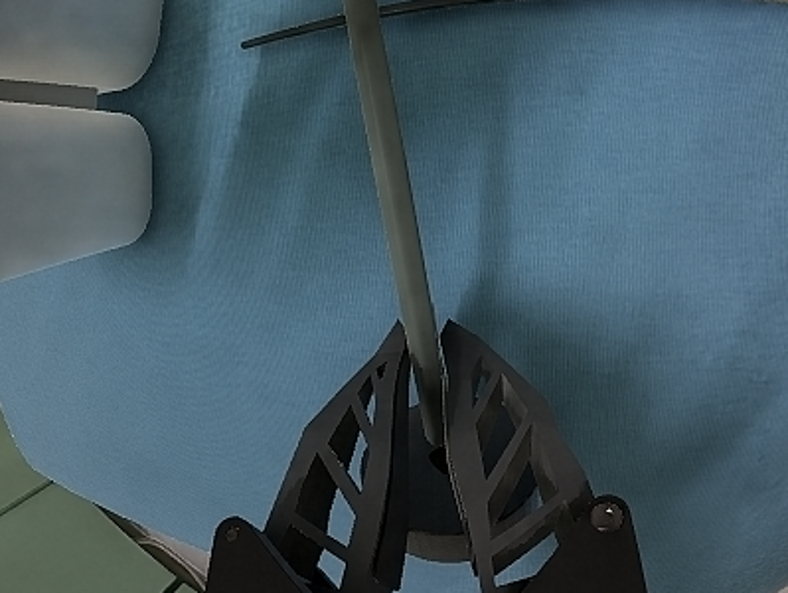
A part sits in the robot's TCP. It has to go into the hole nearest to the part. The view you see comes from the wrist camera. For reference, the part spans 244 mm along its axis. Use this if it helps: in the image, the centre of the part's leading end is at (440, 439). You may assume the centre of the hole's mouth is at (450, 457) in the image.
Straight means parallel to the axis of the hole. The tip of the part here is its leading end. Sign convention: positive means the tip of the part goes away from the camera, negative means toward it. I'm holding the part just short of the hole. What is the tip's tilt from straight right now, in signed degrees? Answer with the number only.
-3.0
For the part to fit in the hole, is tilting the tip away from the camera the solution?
Yes
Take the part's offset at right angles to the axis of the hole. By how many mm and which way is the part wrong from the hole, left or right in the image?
2.2 mm left
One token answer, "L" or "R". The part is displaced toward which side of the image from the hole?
L
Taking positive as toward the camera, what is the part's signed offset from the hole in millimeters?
+3.9 mm
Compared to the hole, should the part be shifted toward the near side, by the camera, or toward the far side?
Toward the far side, 3.9 mm.
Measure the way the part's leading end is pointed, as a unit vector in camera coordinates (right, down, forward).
[0.17, 0.92, 0.35]
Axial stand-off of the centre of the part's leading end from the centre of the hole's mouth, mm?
13.6 mm
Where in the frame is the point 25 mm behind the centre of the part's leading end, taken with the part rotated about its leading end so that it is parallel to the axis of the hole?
(429, 375)
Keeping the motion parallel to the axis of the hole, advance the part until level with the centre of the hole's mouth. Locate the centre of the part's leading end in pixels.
(445, 467)
